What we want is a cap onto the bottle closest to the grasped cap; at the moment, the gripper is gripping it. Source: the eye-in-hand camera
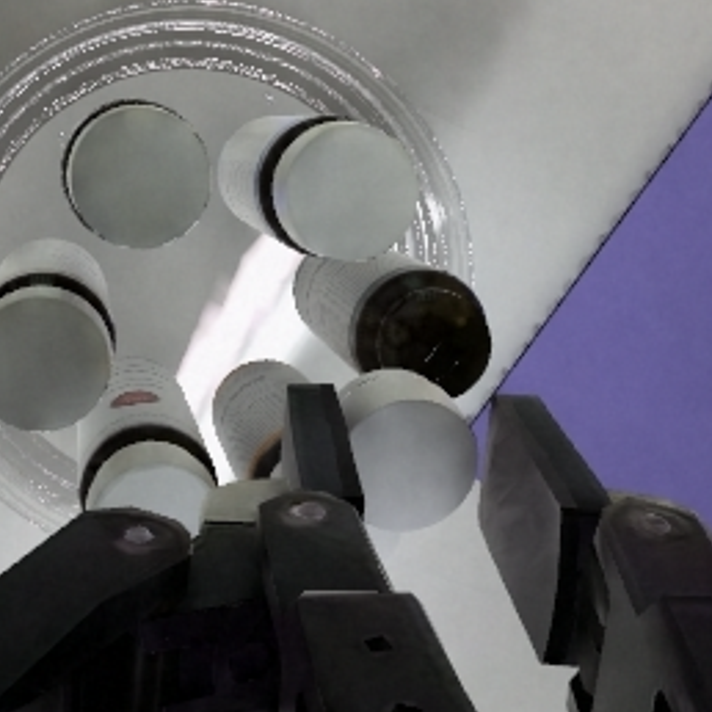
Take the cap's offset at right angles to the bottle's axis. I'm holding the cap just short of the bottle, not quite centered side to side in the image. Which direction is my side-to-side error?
Leftward.
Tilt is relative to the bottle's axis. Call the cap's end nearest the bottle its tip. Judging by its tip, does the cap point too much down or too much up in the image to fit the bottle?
up
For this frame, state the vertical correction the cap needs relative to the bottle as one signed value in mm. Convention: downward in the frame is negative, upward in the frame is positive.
+10.3 mm
